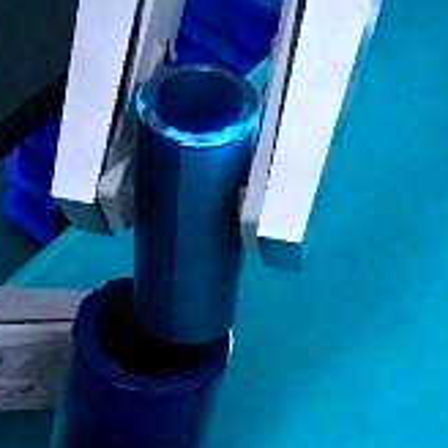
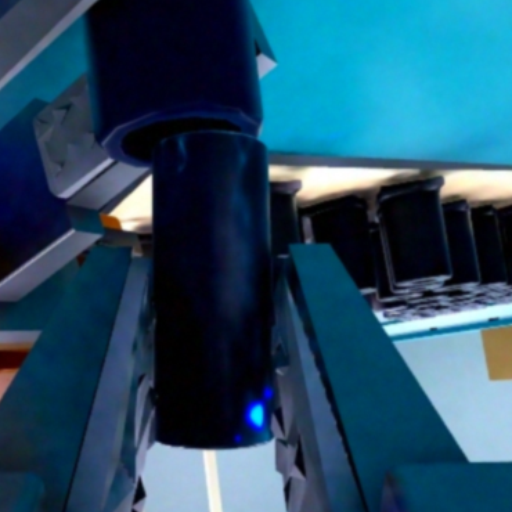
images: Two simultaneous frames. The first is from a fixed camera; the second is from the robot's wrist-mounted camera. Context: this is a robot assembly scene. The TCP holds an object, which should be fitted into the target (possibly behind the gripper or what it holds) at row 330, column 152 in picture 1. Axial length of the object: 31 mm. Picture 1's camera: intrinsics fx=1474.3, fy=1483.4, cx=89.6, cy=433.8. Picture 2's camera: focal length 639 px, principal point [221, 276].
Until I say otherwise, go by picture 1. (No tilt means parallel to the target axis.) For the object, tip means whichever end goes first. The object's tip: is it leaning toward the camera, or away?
away

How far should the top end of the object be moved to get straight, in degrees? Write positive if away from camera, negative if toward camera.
+2.1°

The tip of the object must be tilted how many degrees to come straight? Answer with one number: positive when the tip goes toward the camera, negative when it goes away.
+2.1°

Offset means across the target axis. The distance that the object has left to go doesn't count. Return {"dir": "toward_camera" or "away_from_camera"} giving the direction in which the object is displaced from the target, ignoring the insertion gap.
{"dir": "away_from_camera"}

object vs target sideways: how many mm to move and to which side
3.2 mm, left

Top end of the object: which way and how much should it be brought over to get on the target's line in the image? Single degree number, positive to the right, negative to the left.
6.3°
